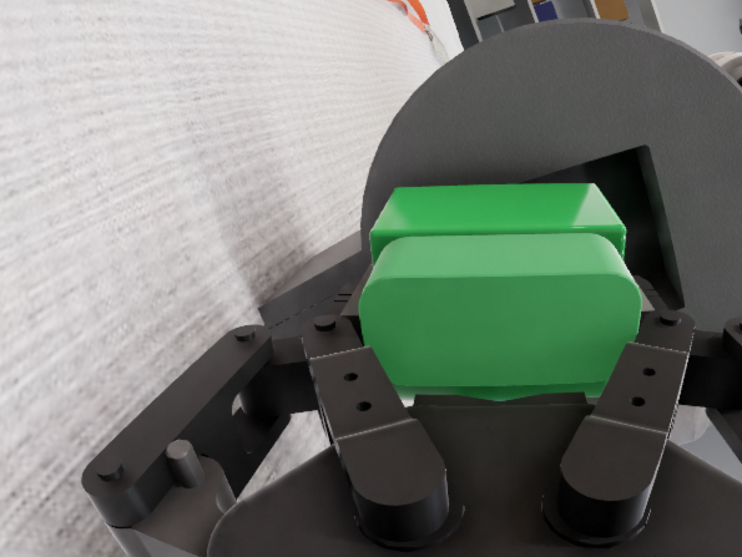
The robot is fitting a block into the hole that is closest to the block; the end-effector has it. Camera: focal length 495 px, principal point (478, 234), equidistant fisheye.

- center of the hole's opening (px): (583, 256)
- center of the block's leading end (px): (497, 277)
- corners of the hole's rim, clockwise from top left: (466, 199), (647, 143), (685, 307), (524, 352)
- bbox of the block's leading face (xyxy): [393, 183, 597, 356]
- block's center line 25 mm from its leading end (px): (498, 316)
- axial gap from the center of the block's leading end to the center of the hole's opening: 15 mm
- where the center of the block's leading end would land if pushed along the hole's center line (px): (500, 259)
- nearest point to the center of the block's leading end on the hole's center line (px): (586, 274)

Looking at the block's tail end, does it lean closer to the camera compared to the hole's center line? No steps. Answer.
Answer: no

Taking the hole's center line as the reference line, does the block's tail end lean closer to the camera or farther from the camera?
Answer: farther

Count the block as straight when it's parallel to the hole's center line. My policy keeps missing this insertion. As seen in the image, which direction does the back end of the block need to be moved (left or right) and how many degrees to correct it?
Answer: Left, 6.1 degrees

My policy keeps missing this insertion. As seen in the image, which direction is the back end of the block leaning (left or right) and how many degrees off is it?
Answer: Right, 6.1 degrees

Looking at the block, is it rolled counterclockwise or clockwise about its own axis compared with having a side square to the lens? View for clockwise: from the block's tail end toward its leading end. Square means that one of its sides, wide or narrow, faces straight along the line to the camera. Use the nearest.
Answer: clockwise

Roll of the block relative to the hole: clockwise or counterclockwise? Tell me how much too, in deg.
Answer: 18.6 degrees clockwise

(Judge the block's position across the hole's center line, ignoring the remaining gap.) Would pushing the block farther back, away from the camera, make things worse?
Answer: Yes

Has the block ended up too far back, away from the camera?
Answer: Yes
